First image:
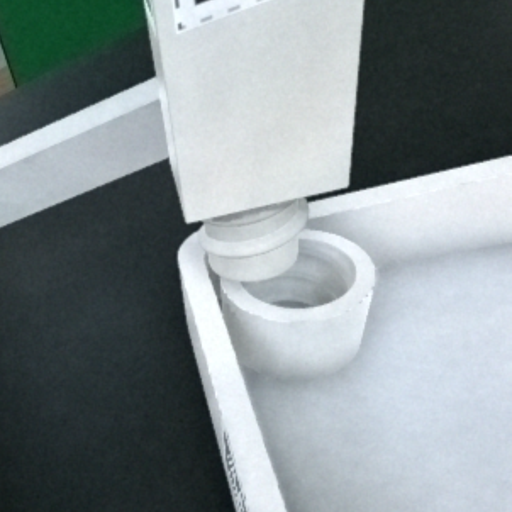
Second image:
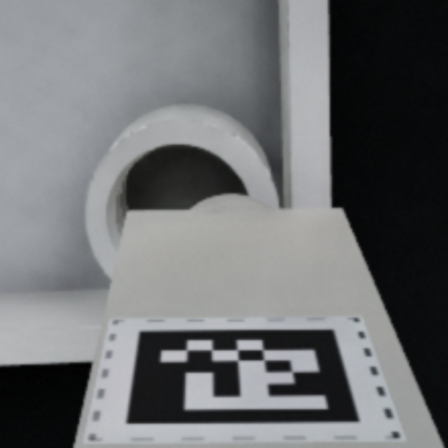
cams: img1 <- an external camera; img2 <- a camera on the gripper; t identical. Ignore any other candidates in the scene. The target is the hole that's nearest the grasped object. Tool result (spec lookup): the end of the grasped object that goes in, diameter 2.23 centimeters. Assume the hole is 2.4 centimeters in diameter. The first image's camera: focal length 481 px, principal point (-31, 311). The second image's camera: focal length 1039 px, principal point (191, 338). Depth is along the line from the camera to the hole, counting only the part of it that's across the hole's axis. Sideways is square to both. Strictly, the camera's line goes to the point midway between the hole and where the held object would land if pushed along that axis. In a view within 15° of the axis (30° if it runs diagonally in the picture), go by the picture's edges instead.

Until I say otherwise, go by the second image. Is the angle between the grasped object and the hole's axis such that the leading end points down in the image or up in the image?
Up
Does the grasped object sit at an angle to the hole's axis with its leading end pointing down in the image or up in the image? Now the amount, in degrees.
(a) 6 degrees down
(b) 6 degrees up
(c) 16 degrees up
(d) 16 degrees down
b
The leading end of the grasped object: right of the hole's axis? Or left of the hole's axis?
Right
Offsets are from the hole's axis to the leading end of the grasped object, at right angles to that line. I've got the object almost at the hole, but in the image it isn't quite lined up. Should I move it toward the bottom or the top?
top
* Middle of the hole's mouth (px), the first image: (294, 272)
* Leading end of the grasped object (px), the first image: (251, 259)
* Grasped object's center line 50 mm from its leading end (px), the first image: (240, 68)
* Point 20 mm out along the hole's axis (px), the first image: (299, 210)
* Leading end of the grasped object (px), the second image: (230, 250)
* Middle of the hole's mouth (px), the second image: (179, 217)
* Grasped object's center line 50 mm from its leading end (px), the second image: (240, 383)
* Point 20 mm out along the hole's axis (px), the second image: (174, 244)
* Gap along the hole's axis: 2 mm
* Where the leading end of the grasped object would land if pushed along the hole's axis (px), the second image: (230, 247)
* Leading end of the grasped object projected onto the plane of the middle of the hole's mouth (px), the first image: (251, 264)
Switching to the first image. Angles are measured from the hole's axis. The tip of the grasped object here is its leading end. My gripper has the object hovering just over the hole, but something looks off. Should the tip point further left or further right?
Further left.
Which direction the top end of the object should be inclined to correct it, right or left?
It should be inclined to the right.
